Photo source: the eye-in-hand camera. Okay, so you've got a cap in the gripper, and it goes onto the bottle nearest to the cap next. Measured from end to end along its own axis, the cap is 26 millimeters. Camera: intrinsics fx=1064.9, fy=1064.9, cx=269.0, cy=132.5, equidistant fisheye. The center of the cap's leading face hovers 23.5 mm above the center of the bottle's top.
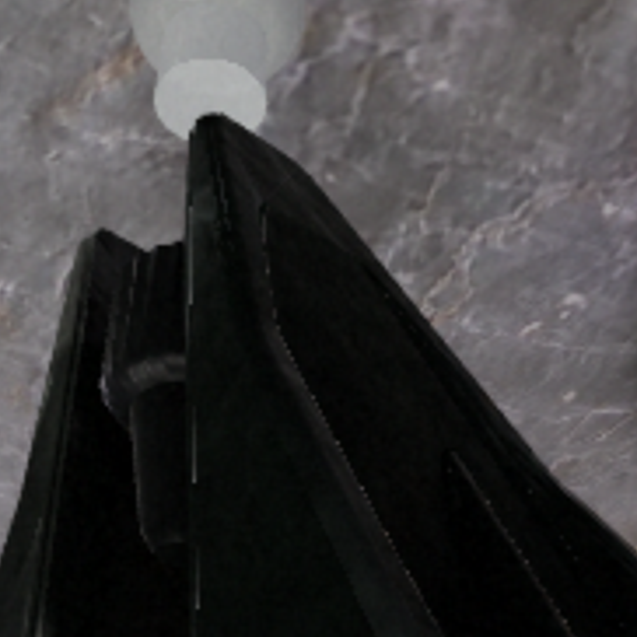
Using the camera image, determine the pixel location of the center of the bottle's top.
(210, 102)
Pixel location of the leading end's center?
(198, 296)
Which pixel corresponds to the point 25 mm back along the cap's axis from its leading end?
(183, 549)
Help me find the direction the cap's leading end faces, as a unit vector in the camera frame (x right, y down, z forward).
[0.00, -0.66, 0.75]
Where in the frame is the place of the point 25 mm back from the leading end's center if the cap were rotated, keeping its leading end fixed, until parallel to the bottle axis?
(182, 550)
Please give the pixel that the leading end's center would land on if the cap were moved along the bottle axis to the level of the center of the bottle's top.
(210, 123)
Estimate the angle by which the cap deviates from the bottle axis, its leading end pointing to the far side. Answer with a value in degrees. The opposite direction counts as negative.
0.4
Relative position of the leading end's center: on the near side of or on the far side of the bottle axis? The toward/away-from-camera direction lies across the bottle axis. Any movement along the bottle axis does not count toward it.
Far side
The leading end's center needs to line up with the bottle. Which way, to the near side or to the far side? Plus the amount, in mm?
Near side, 2.8 mm
